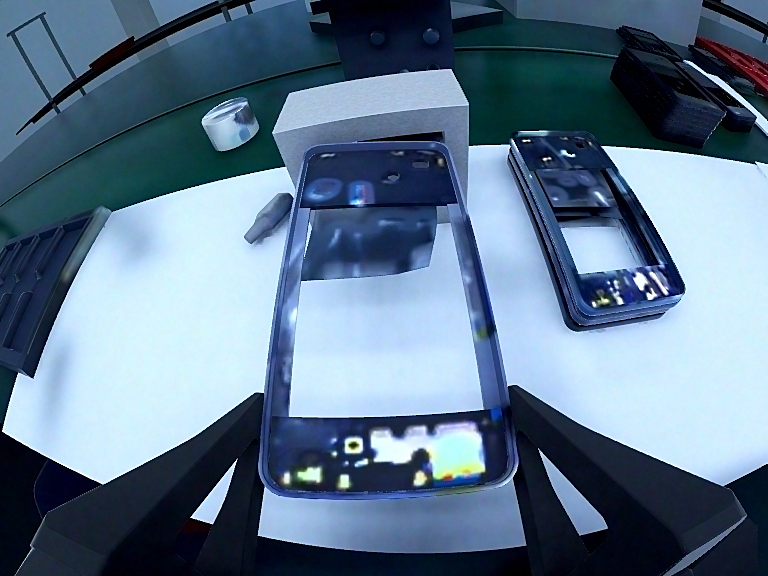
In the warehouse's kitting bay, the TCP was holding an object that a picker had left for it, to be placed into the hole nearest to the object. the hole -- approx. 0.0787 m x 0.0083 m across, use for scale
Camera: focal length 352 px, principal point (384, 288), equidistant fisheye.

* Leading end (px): (376, 146)
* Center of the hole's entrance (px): (376, 144)
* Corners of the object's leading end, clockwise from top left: (313, 144), (439, 140), (438, 151), (314, 154)
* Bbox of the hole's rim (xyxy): [307, 131, 445, 161]
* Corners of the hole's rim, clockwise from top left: (307, 150), (444, 131), (445, 143), (311, 161)
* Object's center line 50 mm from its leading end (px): (378, 208)
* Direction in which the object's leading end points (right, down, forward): [-0.04, -0.83, 0.56]
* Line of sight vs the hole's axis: 33 deg
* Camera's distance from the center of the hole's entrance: 20.5 cm
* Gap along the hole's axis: 7.5 mm
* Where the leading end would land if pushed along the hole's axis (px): (376, 139)
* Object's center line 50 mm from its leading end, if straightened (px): (377, 208)
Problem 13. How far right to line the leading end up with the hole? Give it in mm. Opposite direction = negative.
-0.2
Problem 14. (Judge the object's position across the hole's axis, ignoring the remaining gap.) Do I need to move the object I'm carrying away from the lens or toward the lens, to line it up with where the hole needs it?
I need to move it away from the lens.
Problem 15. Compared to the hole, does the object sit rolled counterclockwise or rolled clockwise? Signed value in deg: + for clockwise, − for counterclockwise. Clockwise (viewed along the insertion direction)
8
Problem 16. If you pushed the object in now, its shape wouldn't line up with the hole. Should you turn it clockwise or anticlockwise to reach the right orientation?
Turn it anticlockwise.
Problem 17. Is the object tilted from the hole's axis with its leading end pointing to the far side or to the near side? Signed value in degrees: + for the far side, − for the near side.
0
